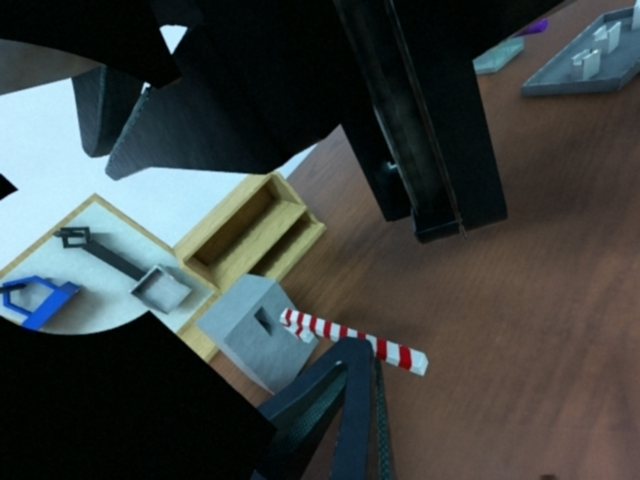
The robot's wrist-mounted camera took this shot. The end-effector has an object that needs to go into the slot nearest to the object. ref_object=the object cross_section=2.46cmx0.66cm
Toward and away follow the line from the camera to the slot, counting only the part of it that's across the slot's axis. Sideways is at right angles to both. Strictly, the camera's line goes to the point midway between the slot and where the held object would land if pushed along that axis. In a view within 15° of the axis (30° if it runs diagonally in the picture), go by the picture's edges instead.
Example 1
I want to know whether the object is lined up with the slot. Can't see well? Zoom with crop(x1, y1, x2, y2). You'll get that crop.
crop(210, 180, 450, 420)
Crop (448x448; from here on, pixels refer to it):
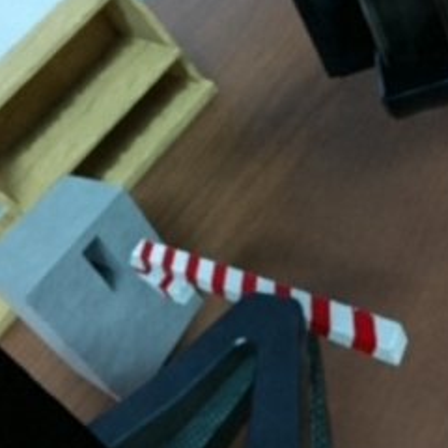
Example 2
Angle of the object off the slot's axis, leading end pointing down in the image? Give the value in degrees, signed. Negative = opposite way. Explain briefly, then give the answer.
Leading end at [140, 262]
50 mm back along its center line: [245, 303]
If it were straight, that would be at [247, 301]
The difference has a component of 2.9 px down in the image
At about 3.59 px/mm, that's 2.9 / 3.59 = 0.8 mm
Its tail end leans asin(0.8 / 50) = 1° that way, so its leading end points up in the image
Answer: -1
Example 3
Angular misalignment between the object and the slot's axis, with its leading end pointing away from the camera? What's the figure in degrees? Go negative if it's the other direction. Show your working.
If it were straight, the object would be seen about 42° from end-on
It's seen about 41° from end-on
Its tail end leans 42 - 41 = 1° toward the camera, so its leading end points away from the camera
Answer: 1
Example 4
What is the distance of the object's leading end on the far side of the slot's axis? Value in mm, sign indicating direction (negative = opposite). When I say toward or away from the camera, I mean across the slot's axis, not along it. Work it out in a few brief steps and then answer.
Leading end at [140, 262], slot at [106, 265]
Gap along the axis ≈ 33.0 mm
Pushed straight in, it lands at [89, 244]
Its miss has a component of 23.1 px toward the camera
Scale that way ≈ 1.89 px/mm
Offset = 23.1 / 1.89 = 12.2 mm
Answer: -12.2
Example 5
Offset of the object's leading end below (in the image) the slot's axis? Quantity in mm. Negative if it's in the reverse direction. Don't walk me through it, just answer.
-5.3
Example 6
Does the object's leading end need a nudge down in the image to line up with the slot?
yes
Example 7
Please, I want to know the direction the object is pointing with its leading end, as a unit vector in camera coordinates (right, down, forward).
[-0.71, -0.02, 0.70]
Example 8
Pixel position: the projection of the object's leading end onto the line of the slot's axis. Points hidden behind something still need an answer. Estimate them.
[157, 285]
